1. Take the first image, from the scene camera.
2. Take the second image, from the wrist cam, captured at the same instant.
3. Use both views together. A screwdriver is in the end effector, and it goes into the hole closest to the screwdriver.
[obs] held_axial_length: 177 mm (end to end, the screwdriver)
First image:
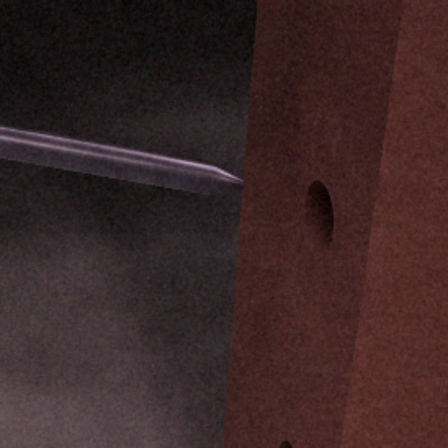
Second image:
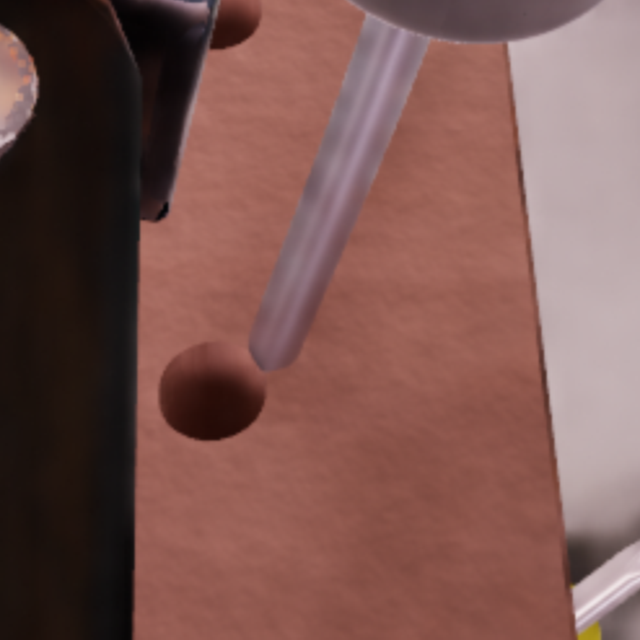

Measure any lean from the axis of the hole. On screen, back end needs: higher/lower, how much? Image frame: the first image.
Lower, 15.6°

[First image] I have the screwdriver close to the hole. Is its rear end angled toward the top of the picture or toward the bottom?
Top

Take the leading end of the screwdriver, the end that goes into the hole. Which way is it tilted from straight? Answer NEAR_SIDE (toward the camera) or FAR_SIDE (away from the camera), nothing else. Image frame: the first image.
NEAR_SIDE

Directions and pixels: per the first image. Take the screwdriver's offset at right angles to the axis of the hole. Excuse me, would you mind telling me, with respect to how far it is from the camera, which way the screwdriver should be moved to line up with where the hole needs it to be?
Nearer the camera

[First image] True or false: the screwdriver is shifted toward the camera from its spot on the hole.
False

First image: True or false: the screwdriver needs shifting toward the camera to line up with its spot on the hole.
True

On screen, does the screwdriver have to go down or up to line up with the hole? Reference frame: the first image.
Down

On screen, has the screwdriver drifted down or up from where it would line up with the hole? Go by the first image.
Up

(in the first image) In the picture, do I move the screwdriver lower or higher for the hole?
Move it lower in the picture.
